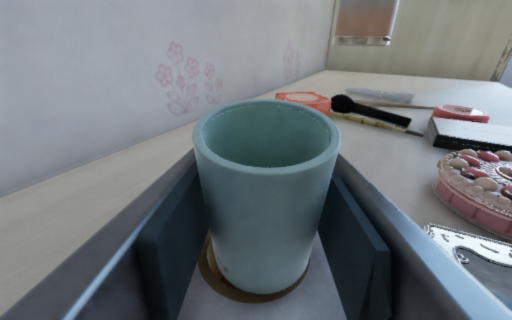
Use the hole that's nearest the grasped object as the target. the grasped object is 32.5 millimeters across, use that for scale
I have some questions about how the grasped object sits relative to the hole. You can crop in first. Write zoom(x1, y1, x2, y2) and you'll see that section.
zoom(90, 10, 400, 320)
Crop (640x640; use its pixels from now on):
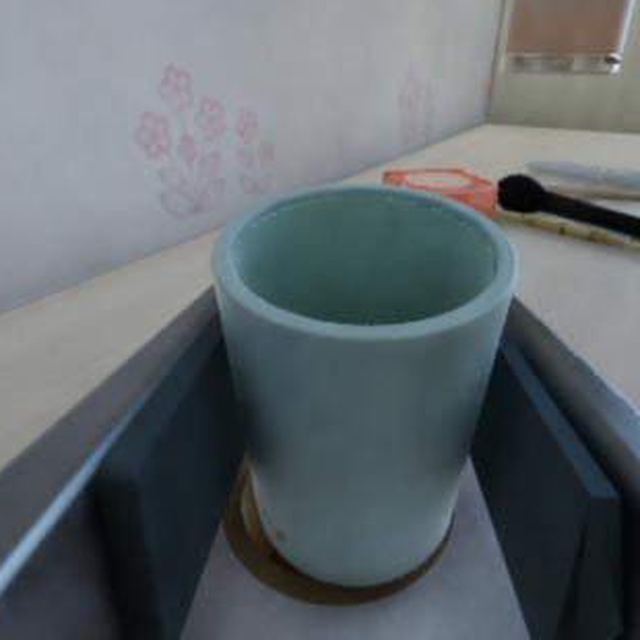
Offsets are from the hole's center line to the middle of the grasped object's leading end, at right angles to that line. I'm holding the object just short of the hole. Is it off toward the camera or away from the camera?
It's off toward the camera.
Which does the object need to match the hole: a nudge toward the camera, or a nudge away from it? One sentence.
It needs a nudge away from the camera.
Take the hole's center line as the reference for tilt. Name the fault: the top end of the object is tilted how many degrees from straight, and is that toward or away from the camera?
9 degrees toward the camera
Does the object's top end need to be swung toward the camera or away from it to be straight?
The top end needs to be swung away from the camera.
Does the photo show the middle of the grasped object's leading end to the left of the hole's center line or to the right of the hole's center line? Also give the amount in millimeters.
Right, 2.8 mm
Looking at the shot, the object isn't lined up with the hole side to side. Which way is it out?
Right
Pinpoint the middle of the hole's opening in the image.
(338,489)
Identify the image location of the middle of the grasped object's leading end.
(354,489)
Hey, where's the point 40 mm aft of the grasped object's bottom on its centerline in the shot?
(361,298)
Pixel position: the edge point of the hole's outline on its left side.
(243,487)
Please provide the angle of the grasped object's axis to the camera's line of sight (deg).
32 degrees
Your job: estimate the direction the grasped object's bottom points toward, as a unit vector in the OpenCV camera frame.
[-0.01, 0.79, 0.61]
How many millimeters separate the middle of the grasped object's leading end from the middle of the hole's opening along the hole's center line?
2.6 mm
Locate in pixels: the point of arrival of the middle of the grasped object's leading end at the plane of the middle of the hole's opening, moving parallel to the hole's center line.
(353,499)
